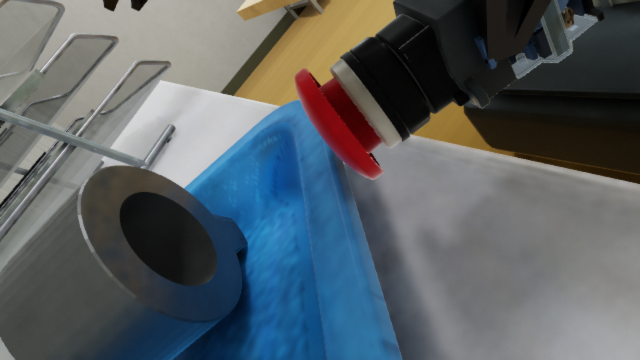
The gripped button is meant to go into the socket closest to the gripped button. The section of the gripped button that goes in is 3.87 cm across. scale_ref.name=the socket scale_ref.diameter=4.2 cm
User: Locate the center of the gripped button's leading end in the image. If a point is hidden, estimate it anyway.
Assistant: (323,136)
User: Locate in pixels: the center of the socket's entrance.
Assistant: (172,236)
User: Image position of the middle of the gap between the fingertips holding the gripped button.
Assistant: (474,39)
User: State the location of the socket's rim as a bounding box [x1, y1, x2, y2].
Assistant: [119, 192, 216, 285]
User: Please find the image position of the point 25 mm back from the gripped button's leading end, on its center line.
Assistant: (391,84)
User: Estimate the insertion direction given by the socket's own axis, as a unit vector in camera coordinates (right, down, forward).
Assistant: [-0.74, 0.63, 0.23]
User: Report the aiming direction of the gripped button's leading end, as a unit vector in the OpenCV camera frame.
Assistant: [-0.79, 0.59, 0.17]
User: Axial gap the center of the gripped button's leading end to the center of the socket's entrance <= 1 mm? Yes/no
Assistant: no
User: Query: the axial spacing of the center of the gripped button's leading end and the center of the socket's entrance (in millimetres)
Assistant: 68.3 mm
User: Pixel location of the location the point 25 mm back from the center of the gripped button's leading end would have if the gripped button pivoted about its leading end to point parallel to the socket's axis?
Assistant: (388,79)
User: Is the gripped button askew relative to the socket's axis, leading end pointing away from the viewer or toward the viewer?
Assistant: toward
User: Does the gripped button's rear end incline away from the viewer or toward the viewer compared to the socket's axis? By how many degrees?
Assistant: away, 3°
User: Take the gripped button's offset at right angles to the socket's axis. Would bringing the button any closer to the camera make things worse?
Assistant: Yes
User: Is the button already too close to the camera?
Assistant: Yes
